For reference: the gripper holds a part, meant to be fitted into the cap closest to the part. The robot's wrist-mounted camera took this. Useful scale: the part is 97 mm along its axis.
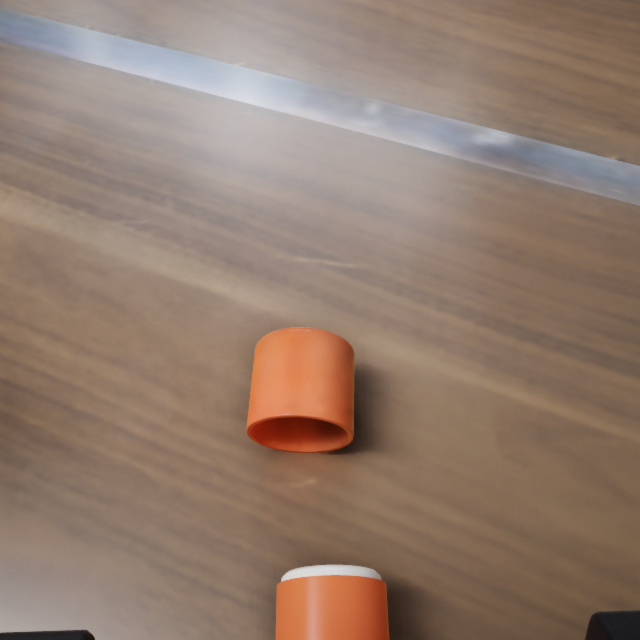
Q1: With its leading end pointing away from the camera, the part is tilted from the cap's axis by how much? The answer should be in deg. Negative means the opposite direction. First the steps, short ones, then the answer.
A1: If it were straight, the part would be seen about 81° from end-on
It's seen about 79° from end-on
Its rear end leans 81 - 79 = 2° toward the camera, so its leading end points away from the camera
Answer: +2
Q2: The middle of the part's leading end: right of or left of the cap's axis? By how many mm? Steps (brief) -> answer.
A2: Leading end at [331, 574], cap at [299, 435]
Gap along the axis ≈ 33.2 mm
Pushed straight in, it lands at [335, 435]
Its miss has a component of 35.8 px right
Scale that way ≈ 3.93 px/mm
Offset = 35.8 / 3.93 = 9.1 mm
Answer: 9.1 mm right
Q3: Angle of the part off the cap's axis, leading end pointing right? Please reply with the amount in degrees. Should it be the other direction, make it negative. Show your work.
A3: Leading end at [331, 574]
10 mm back along its center line: [332, 621]
If it were straight, that would be at [329, 622]
The difference has a component of 2.3 px right
At about 4.53 px/mm, that's 2.3 / 4.53 = 0.5 mm
Its rear end leans asin(0.5 / 10) = 3° that way, so its leading end points left
Answer: -3
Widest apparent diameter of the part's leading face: 99 px
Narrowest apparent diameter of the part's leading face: 20 px
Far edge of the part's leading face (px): [329, 583]
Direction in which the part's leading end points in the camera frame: [-0.01, -0.85, 0.52]
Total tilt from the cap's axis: 3 degrees
